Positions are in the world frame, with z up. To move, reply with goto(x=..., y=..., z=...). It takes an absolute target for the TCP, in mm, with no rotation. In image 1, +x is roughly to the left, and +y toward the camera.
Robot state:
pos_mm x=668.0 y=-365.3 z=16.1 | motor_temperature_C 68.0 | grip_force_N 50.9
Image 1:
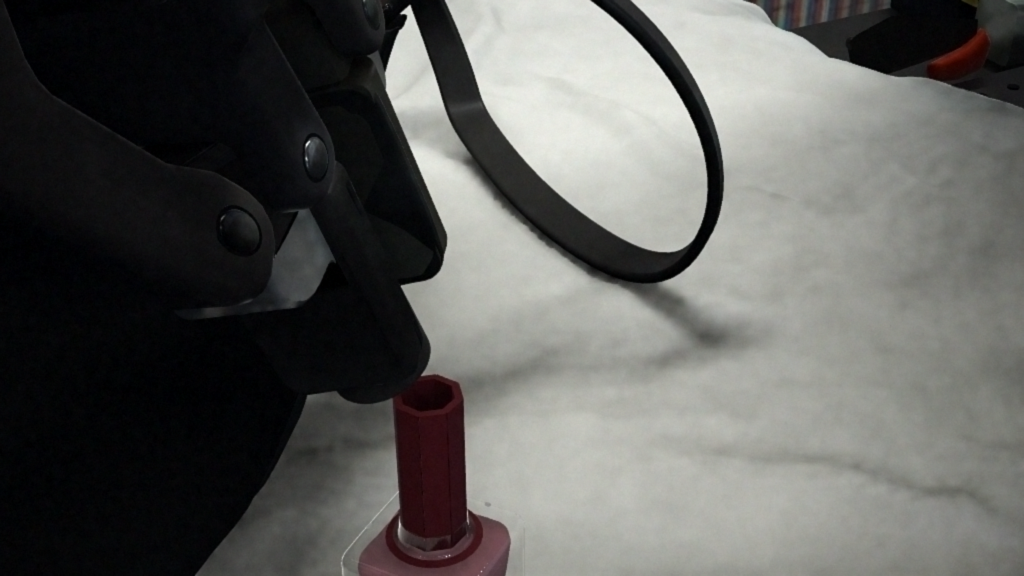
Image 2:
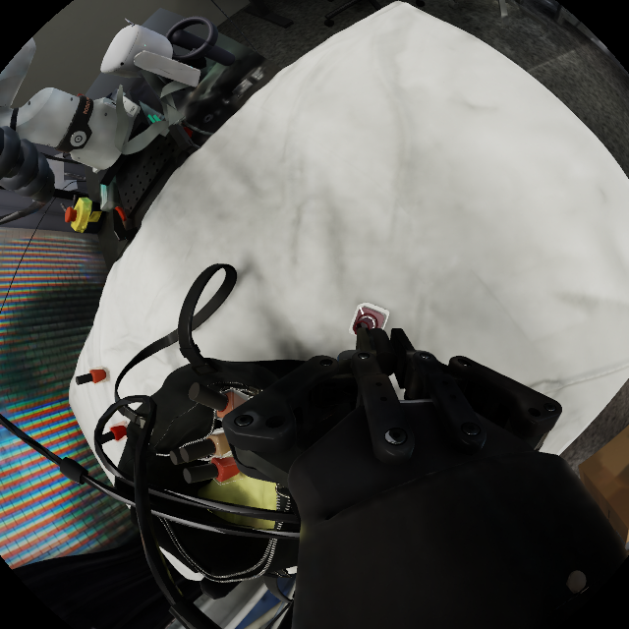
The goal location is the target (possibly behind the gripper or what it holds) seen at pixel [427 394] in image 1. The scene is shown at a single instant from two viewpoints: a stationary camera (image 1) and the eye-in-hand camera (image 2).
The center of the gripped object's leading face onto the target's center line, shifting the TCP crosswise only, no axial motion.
goto(x=661.2, y=-376.2, z=16.1)
